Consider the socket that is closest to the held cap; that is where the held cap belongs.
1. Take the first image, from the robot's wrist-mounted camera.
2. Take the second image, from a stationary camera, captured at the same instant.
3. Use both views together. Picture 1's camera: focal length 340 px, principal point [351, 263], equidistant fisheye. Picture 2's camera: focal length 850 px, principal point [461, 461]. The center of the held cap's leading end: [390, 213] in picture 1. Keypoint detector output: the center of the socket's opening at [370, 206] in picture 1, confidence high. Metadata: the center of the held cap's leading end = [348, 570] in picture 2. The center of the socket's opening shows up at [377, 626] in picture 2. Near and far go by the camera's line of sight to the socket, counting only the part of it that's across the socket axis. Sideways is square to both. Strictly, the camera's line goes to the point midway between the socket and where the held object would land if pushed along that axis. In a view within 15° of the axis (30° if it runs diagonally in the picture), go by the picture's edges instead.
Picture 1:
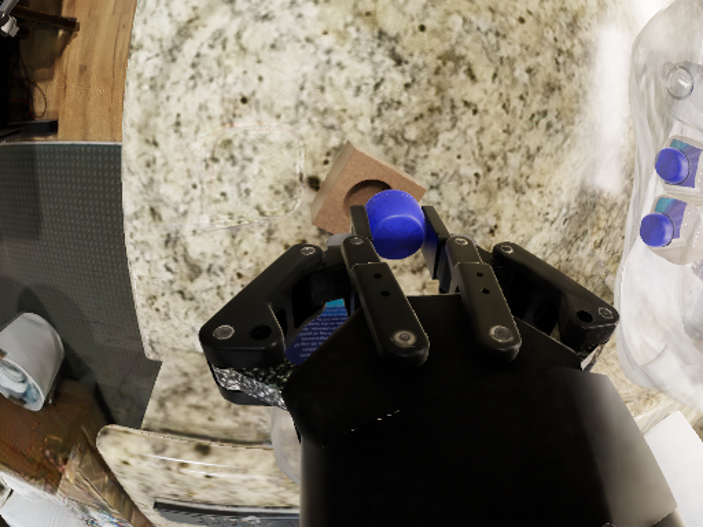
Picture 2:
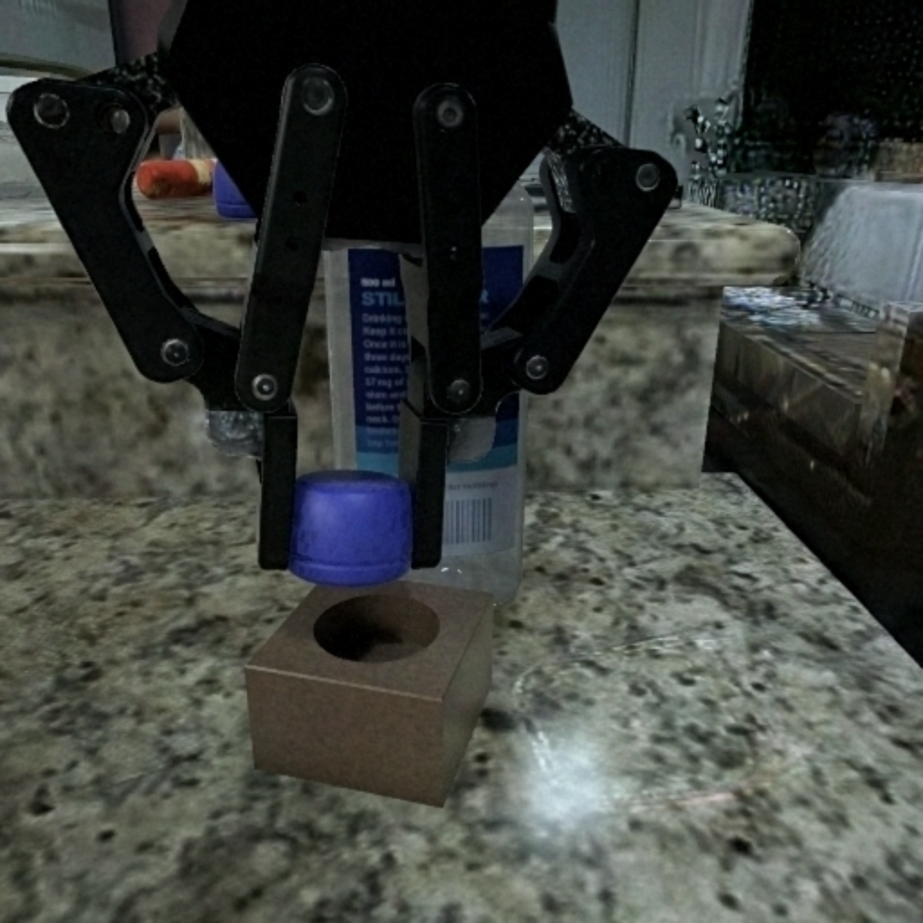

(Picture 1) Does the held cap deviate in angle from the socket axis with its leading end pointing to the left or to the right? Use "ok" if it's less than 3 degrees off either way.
right
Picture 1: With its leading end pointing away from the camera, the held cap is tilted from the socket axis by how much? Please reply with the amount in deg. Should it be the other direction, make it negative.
-5
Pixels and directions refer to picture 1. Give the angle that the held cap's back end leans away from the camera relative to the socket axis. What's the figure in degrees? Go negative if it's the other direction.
5
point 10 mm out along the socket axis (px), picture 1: [374, 212]
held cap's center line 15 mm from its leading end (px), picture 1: [394, 229]
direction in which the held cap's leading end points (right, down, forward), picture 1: [-0.03, -0.63, 0.78]
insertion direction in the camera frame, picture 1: [-0.14, -0.50, 0.86]
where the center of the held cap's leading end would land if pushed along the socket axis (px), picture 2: [351, 635]
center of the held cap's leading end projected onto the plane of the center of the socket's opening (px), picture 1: [382, 201]
